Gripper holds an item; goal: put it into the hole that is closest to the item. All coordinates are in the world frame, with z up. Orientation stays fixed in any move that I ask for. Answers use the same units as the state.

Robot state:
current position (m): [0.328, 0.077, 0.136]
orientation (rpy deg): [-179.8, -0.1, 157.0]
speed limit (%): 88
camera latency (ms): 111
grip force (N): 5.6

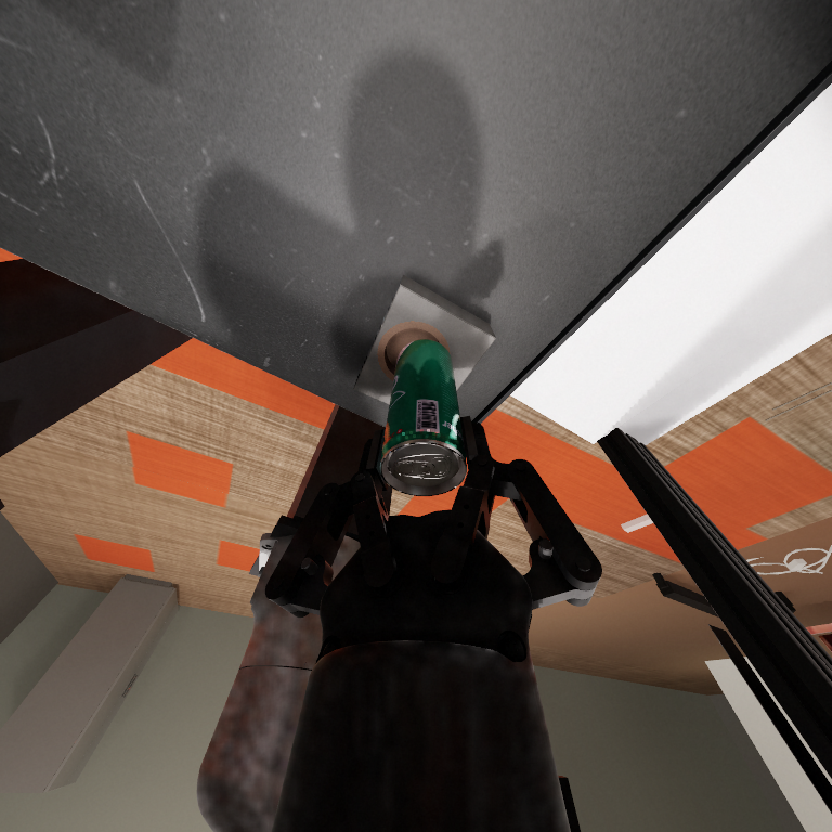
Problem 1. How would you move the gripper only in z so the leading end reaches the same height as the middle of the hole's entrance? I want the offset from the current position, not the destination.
[0.000, 0.000, -0.002]
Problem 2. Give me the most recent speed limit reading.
88%
